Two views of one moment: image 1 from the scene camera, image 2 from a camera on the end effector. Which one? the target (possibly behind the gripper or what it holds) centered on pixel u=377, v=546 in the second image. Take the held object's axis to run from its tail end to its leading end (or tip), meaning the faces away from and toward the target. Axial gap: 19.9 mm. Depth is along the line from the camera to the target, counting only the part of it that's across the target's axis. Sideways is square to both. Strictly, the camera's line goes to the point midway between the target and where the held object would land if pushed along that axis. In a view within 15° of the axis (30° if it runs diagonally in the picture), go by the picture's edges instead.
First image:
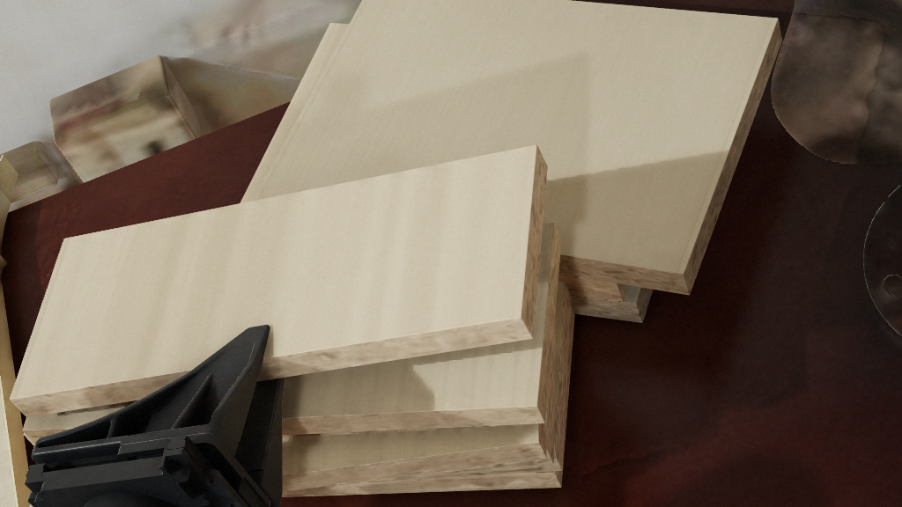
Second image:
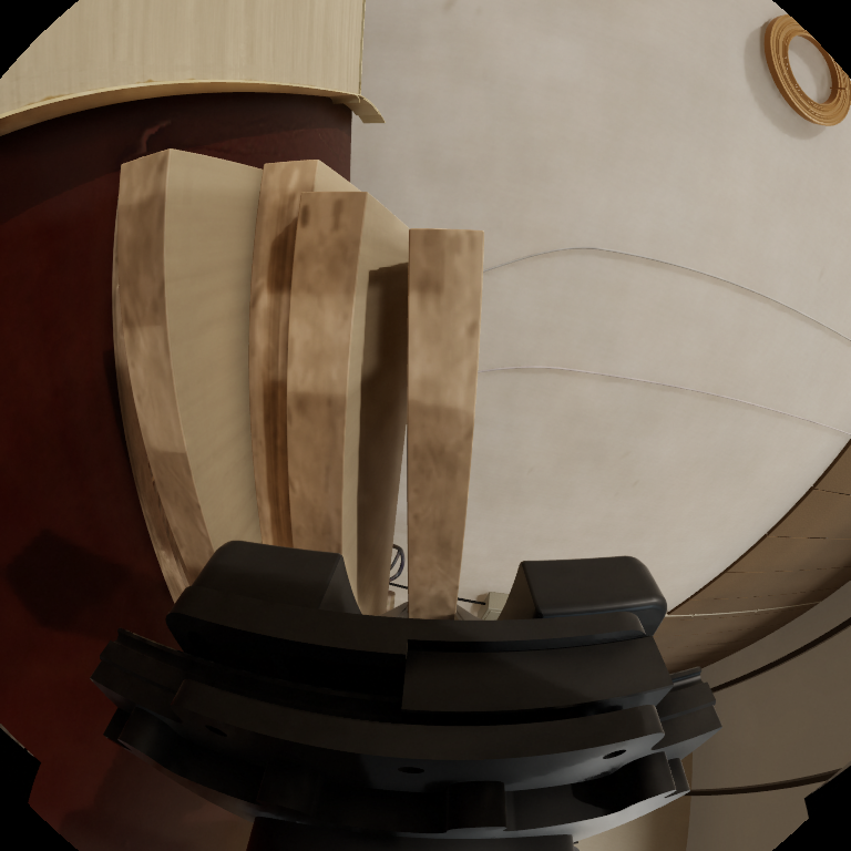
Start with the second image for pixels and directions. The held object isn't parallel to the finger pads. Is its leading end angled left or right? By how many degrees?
89° left

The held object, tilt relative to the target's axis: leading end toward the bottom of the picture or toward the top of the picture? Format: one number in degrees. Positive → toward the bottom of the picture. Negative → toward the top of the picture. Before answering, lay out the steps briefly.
Leading end at [419, 553]
10 mm back along its center line: [439, 555]
If it were straight, that would be at [438, 557]
The difference has a component of 2.5 px toward the top of the picture
At about 1.99 px/mm, that's 2.5 / 1.99 = 1.3 mm
Its tail end leans asin(1.3 / 10) = 7° that way, so its leading end points toward the bottom of the picture
Final answer: 7

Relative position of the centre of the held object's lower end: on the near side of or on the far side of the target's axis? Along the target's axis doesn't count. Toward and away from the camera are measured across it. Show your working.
The second image: leading end at [419, 553], target at [377, 546]
The first image: leading end at [283, 293], target at [285, 327]
Let g be the gap along the axis, d the offset away from the second image's camera, and s the offset downward in the second image
s ≈ -0.6 mm
In the second image it looks 20.9 mm out along the axis: 0.99 g + 0.14 d = 20.9
In the first image it looks 8.3 mm across the axis (right is positive): 0.97 d + 0.23 s = 8.3
Solving: g = 19.9 mm, d = 8.7 mm
Final answer: Far side

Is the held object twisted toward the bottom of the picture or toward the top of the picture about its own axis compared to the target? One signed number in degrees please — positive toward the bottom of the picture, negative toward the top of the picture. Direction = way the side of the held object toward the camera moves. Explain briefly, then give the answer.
Across its leading end, its midline runs from [417, 685] to [424, 246]
Matched to the target, that would run from [416, 690] to [425, 247]
So it's rolled about 2° toward the bottom of the picture
Final answer: 2
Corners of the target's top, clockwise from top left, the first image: [73, 260], [555, 221], [538, 406], [21, 431]
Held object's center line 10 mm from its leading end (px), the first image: [275, 281]
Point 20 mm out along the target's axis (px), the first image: [271, 305]
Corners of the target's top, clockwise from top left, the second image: [368, 189], [428, 244], [384, 632], [349, 752]
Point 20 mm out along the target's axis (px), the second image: [418, 555]
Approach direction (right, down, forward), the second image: [-0.98, -0.16, 0.08]
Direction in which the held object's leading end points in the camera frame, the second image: [-1.00, -0.04, 0.05]
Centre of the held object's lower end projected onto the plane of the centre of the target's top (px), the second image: [379, 546]
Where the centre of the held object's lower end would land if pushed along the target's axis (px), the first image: [297, 315]

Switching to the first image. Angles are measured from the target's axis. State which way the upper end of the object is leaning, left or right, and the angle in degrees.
Left, 2 degrees

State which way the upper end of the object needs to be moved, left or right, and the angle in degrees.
Right, 2 degrees
